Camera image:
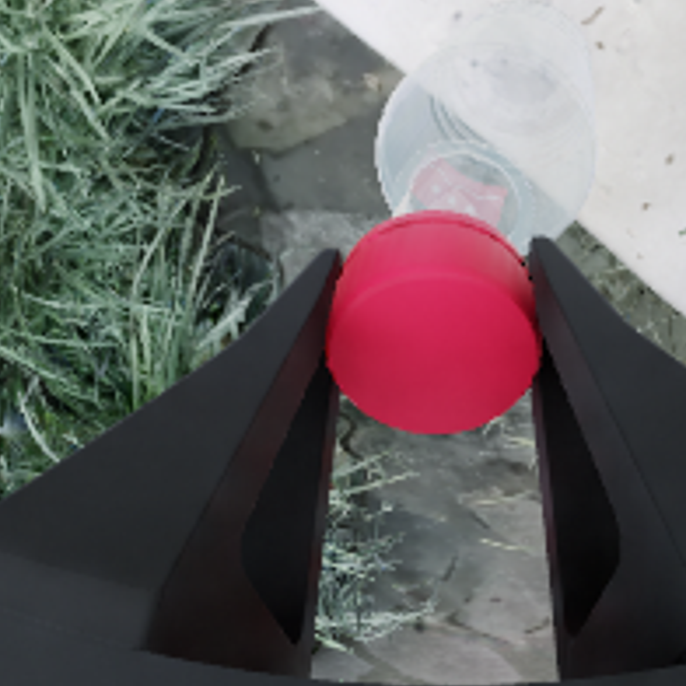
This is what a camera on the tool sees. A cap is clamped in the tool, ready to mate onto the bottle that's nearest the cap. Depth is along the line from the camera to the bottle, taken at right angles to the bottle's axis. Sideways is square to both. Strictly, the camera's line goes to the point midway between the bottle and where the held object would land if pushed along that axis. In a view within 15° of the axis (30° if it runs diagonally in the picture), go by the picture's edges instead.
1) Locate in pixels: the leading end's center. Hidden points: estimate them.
[435, 296]

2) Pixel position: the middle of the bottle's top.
[448, 240]

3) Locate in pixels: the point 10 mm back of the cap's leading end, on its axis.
[434, 330]

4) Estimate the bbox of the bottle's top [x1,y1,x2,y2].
[390, 183, 508, 292]

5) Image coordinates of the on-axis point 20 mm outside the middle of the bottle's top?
[427, 286]

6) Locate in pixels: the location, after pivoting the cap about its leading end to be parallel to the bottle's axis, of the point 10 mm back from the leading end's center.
[421, 328]

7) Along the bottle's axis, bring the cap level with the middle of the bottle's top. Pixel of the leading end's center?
[465, 222]

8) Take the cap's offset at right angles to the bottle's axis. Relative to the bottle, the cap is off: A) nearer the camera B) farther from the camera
A

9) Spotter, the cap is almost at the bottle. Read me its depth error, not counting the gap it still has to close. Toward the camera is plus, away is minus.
+5 mm

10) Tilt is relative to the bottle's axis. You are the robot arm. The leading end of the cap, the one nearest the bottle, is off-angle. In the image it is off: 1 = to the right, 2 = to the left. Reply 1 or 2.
2
